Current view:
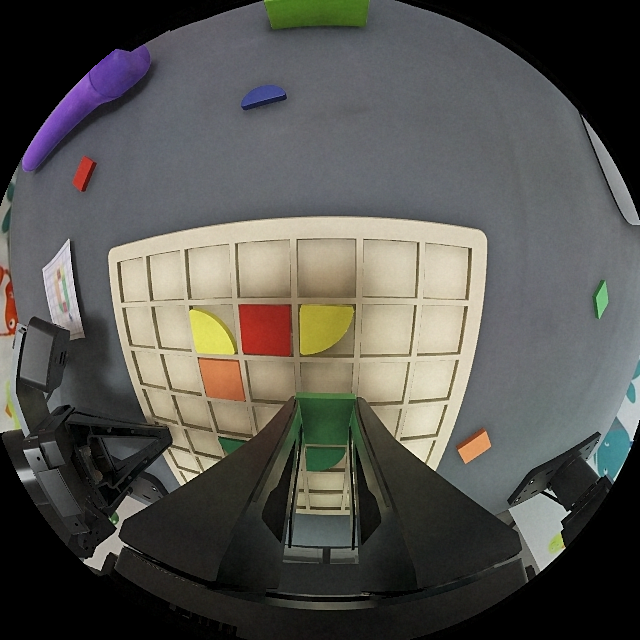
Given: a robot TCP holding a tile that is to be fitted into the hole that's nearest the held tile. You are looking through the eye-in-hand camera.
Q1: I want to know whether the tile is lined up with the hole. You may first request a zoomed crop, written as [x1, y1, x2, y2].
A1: [260, 350, 380, 470]
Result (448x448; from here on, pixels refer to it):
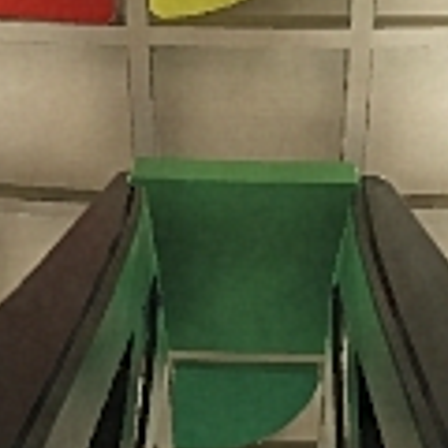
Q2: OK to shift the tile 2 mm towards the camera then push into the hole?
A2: No. Swing the tile's back end 3.8 degrees away from the camera, pivoting on its leading end. Then make that move, and slide it straight in.
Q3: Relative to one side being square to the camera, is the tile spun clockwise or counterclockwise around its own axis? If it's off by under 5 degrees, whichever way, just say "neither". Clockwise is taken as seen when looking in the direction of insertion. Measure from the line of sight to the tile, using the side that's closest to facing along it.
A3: neither
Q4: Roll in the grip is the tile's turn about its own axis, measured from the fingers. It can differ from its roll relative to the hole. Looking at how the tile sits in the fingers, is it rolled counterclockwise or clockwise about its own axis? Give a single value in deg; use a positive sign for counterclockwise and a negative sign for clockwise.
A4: -0.5
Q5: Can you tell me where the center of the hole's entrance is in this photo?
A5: [248, 133]
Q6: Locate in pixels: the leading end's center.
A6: [242, 249]
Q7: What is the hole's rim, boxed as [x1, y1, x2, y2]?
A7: [150, 46, 348, 209]
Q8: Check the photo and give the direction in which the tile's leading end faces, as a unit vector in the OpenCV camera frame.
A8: [0.04, -0.20, 0.98]
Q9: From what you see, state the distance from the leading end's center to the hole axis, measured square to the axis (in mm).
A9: 2 mm
